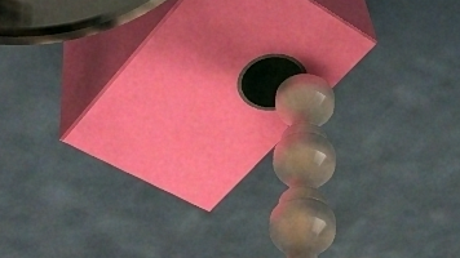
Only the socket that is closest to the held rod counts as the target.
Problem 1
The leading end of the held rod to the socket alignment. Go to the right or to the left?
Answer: left

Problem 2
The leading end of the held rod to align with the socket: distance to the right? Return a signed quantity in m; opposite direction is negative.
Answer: -0.0056

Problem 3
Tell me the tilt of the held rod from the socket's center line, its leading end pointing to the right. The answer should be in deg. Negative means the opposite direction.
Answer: 8.4

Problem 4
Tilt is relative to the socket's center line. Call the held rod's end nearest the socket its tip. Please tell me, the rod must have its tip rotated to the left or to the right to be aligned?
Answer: To the left.

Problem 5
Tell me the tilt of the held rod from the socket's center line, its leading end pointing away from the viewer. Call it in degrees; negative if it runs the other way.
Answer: -0.1

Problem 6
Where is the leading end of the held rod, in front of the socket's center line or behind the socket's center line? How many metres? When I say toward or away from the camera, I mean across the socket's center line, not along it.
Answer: 0.0012 m behind

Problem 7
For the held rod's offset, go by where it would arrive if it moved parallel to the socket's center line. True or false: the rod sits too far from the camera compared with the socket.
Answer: True

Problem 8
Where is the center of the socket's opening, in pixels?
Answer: (272, 82)

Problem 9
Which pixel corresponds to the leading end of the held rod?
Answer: (305, 94)

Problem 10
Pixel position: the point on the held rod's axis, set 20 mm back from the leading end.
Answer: (303, 167)

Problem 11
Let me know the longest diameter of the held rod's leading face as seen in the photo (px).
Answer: 58

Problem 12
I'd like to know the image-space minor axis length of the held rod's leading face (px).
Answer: 44

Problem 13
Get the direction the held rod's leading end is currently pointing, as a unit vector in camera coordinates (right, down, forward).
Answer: [0.00, -0.69, 0.72]

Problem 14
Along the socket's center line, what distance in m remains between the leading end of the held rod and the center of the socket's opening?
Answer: 0.0036 m

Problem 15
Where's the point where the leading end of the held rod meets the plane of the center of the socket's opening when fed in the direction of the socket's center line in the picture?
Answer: (302, 82)

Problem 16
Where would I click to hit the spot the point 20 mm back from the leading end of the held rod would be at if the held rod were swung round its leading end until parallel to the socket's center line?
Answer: (320, 165)
